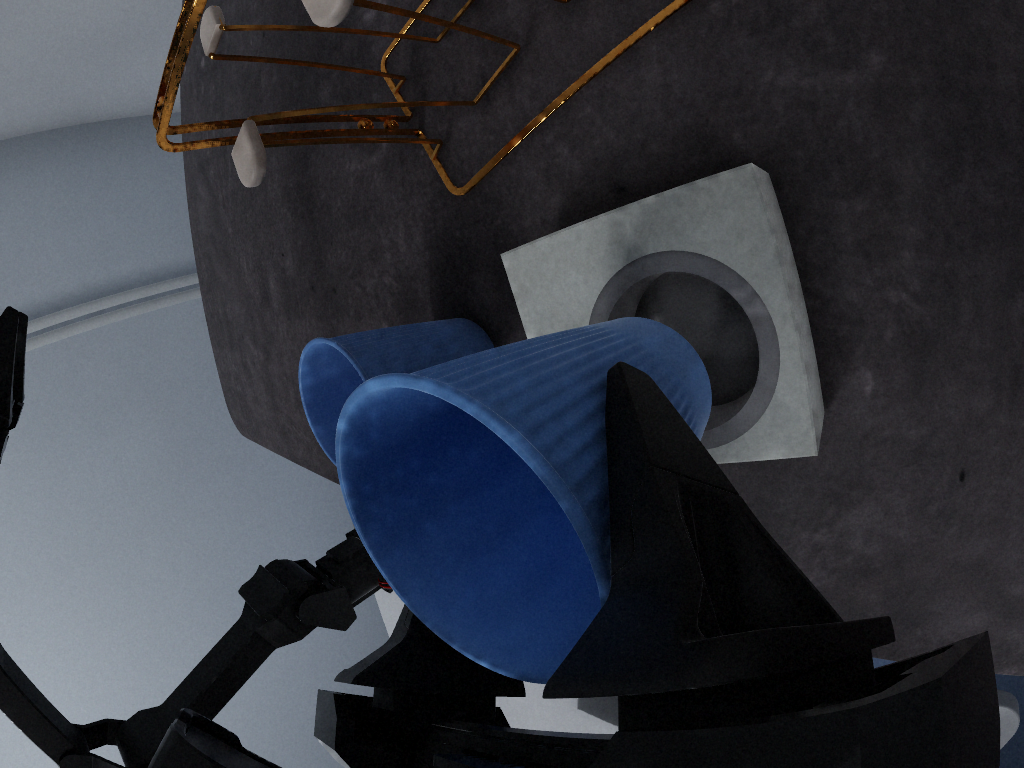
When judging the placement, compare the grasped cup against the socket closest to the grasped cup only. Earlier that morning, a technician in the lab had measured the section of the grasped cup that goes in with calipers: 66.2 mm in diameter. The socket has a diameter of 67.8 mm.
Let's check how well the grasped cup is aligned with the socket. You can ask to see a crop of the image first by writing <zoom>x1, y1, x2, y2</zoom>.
<zoom>360, 188, 940, 768</zoom>
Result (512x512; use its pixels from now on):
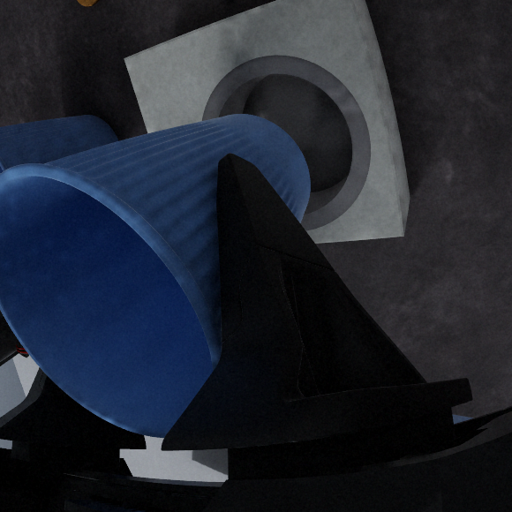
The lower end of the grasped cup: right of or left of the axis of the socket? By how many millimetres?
7.9 mm left
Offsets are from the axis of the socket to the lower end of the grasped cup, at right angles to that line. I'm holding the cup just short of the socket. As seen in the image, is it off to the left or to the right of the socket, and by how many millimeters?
To the left, 7.9 mm
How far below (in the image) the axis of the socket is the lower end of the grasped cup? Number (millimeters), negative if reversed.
11.1
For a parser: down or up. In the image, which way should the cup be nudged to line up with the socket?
up
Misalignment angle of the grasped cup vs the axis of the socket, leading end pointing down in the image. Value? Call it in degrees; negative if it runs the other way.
-2
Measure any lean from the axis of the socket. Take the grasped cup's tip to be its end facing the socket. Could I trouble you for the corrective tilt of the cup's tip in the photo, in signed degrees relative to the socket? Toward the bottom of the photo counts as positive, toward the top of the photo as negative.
+2°
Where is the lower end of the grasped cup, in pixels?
[248, 177]
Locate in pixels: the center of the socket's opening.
[280, 147]
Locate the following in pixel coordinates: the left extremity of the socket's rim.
[215, 133]
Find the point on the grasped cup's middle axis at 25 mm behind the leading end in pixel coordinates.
[223, 199]
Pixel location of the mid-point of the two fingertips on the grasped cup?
[150, 228]
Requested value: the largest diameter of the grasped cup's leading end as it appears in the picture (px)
130
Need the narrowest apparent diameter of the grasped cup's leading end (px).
111
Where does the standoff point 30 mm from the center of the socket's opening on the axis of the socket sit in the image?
[256, 167]
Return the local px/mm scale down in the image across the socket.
2.1
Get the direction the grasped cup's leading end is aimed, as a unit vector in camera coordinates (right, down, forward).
[0.60, -0.33, 0.72]
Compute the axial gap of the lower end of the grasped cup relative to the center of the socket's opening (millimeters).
17.2
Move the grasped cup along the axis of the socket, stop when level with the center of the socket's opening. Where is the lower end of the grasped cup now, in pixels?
[262, 166]
